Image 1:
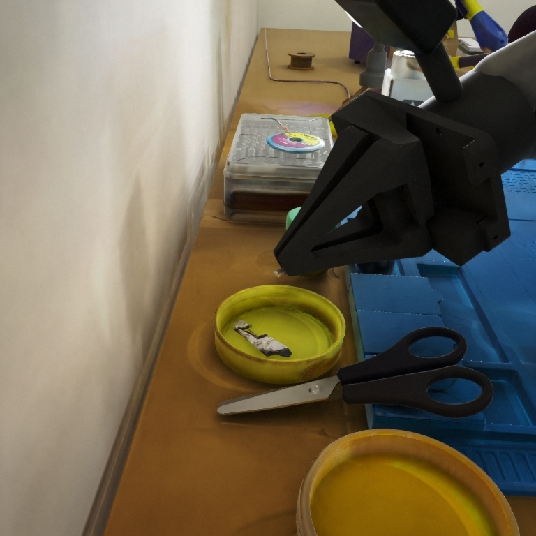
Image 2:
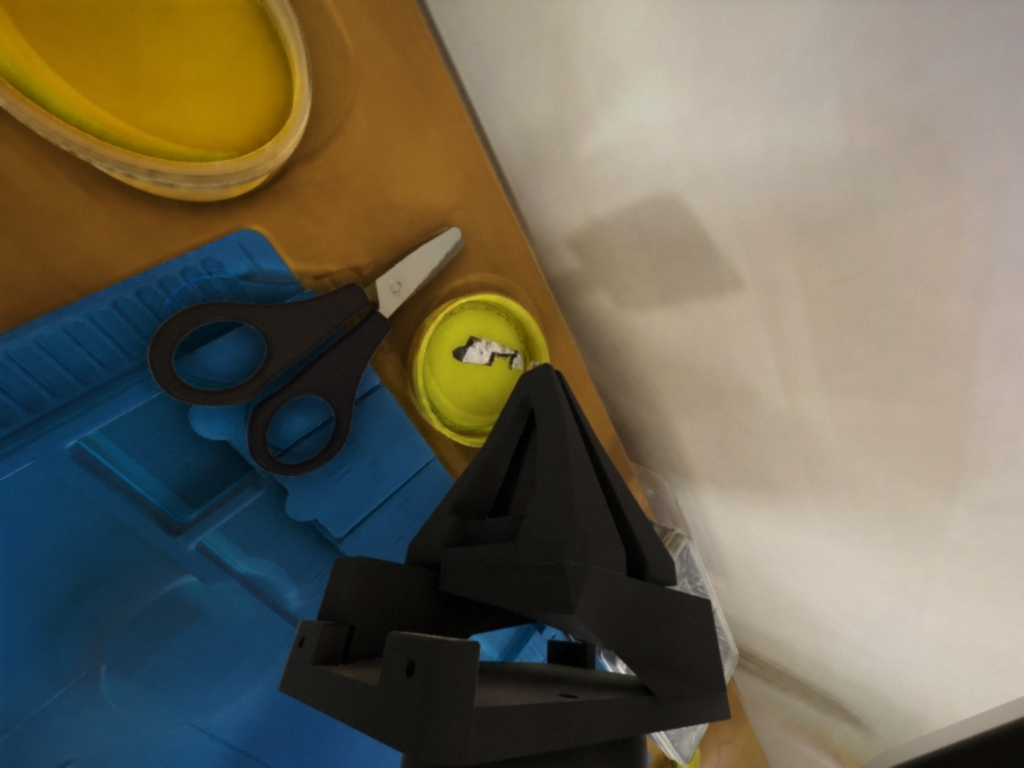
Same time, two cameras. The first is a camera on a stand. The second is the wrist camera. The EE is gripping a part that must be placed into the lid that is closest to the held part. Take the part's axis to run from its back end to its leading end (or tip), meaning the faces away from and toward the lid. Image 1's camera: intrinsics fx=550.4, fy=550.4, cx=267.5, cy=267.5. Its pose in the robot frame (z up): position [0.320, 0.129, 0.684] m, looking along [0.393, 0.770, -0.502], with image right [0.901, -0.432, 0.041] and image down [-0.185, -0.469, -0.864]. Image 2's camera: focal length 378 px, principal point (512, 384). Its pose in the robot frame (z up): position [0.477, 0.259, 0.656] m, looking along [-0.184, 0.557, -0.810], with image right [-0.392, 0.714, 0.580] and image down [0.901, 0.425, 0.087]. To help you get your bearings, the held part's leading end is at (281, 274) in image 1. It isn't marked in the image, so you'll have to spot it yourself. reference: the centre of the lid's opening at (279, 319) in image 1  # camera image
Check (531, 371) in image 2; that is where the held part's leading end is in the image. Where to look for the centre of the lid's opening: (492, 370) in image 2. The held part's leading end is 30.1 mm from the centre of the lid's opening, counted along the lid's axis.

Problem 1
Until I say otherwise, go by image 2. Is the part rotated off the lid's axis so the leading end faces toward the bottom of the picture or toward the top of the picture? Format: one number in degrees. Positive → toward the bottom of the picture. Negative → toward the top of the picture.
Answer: -1
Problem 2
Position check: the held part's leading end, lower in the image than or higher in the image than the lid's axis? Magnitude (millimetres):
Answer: 1.4 mm higher
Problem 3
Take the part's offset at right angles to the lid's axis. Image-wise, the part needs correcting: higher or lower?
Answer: Lower
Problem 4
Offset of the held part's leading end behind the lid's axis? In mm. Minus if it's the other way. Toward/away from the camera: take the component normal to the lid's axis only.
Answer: -0.5
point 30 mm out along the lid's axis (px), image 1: (282, 273)
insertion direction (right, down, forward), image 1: [-0.04, 0.86, 0.50]
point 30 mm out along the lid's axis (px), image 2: (531, 375)
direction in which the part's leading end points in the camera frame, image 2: [-0.58, -0.10, 0.81]
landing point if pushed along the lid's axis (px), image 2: (491, 367)
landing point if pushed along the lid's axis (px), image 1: (278, 320)
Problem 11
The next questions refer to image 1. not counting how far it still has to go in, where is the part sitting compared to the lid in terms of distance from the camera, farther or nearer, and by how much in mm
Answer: nearer, 1.3 mm
